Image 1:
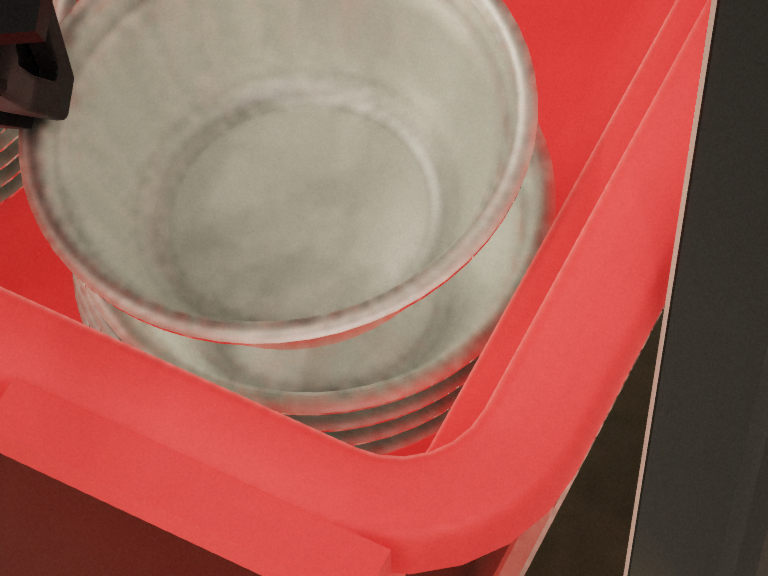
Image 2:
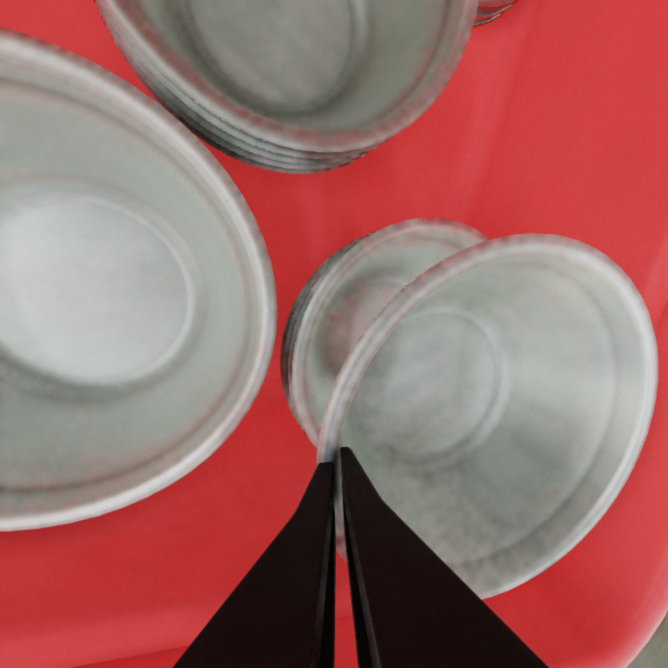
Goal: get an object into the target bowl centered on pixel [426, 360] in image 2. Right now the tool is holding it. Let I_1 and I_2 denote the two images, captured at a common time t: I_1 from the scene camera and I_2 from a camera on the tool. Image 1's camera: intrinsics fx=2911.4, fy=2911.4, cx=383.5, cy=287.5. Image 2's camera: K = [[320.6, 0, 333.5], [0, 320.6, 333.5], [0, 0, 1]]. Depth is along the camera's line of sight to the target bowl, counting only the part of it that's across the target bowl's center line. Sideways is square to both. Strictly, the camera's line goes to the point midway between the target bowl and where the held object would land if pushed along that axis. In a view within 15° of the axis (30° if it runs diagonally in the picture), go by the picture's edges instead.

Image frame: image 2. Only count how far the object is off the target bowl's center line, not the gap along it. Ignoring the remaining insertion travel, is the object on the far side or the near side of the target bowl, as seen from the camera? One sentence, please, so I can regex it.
It is on the far side.
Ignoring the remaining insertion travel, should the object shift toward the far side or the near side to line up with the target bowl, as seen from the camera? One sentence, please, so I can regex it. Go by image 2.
It should shift toward the near side.
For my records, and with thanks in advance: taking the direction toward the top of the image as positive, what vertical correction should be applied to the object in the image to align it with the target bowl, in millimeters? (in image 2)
+11.0 mm
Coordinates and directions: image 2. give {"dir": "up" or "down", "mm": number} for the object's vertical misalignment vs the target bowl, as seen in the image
{"dir": "down", "mm": 11.0}
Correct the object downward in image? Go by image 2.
No
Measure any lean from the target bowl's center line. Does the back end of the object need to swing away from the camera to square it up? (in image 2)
Yes
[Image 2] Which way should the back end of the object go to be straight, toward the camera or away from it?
Away from the camera, by 5°.
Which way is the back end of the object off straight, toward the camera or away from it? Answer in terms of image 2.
Toward the camera, by 5°.
